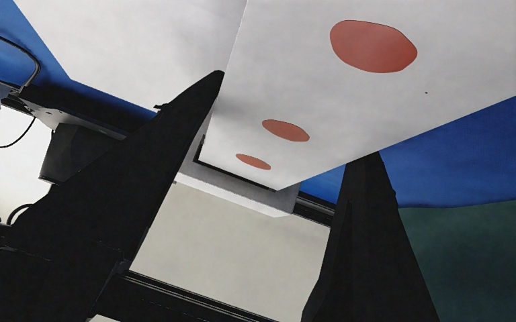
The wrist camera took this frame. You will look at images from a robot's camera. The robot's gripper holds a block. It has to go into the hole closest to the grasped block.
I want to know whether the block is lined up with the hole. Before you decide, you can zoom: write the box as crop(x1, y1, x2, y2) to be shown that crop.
crop(160, 0, 390, 230)
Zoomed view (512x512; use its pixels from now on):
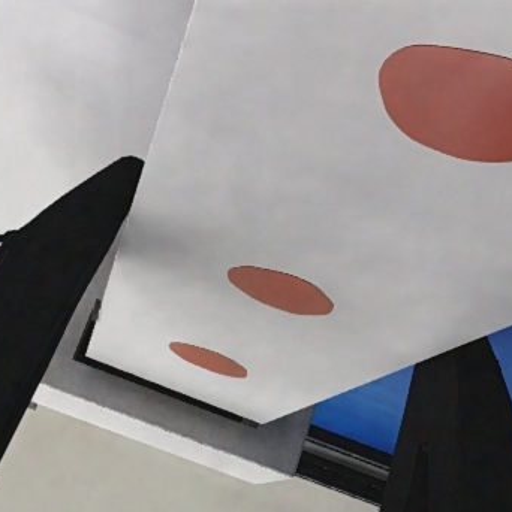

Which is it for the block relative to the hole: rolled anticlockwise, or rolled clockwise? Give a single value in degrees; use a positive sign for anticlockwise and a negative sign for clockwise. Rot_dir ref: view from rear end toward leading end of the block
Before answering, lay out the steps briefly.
Across its leading end, its midline runs from x=95, y=330 to x=271, y=398
Matched to the hole, that would run from x=95, y=330 to x=271, y=398
So it's rolled about 0°
=> 0

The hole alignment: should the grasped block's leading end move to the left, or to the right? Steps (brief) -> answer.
Leading end at x=184, y=365, hole at x=177, y=364
Gap along the axis ≈ 5.3 mm
Pushed straight in, it lands at x=181, y=368
Its miss has a component of 4.6 px to the right
Scale that way ≈ 3.36 px/mm
Offset = 4.6 / 3.36 = 1.4 mm
=> left

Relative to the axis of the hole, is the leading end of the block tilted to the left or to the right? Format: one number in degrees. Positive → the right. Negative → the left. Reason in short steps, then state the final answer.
Leading end at x=184, y=365
50 mm back along its center line: x=221, y=327
If it were straight, that would be at x=221, y=326
The difference has a component of 0.8 px to the right
At about 4.26 px/mm, that's 0.8 / 4.26 = 0.2 mm
Its rear end leans asin(0.2 / 50) = 0° that way
=> 0

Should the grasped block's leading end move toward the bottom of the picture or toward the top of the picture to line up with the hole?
up

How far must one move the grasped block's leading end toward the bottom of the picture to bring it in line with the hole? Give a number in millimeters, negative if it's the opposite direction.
-1.1
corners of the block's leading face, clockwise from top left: x=105, y=304, x=279, y=373, x=262, y=424, x=85, y=356
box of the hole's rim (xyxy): [72, 298, 277, 429]
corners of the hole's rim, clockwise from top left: x=96, y=298, x=277, y=369, x=256, y=429, x=72, y=359
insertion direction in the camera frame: [-0.21, 0.18, 0.96]
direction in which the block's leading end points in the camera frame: [-0.21, 0.18, 0.96]
